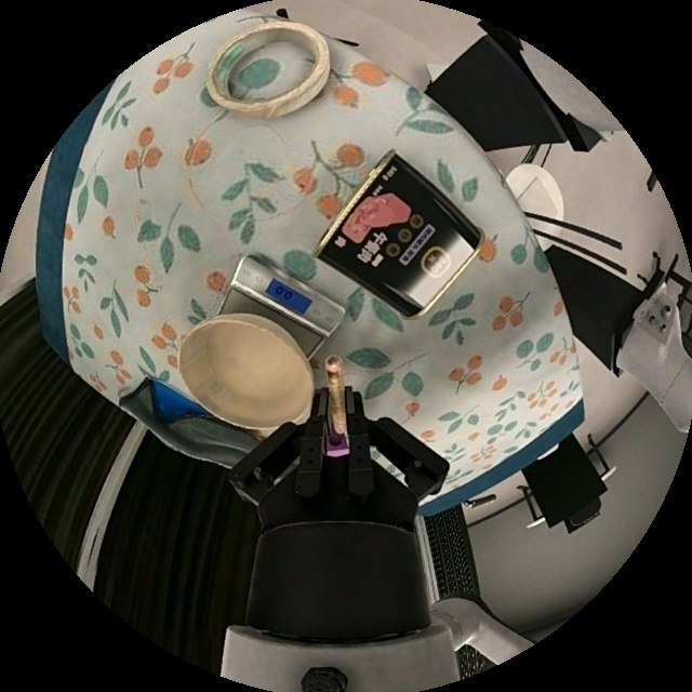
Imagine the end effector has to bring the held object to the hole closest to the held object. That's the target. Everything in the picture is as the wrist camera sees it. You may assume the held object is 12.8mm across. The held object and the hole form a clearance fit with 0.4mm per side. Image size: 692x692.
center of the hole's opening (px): (335, 440)
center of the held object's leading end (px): (341, 429)
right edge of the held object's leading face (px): (347, 430)
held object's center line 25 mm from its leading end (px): (339, 413)
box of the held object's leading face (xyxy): [335, 425, 347, 434]
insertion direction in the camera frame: [-0.12, 0.82, 0.56]
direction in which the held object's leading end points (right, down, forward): [0.05, 0.83, 0.56]
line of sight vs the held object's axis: 36 degrees
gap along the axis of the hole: 9 mm
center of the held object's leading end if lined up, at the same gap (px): (336, 435)
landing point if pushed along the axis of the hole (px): (340, 435)
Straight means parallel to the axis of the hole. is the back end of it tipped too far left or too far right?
left
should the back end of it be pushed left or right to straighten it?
right
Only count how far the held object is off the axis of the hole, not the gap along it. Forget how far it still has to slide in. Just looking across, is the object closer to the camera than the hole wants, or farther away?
farther away
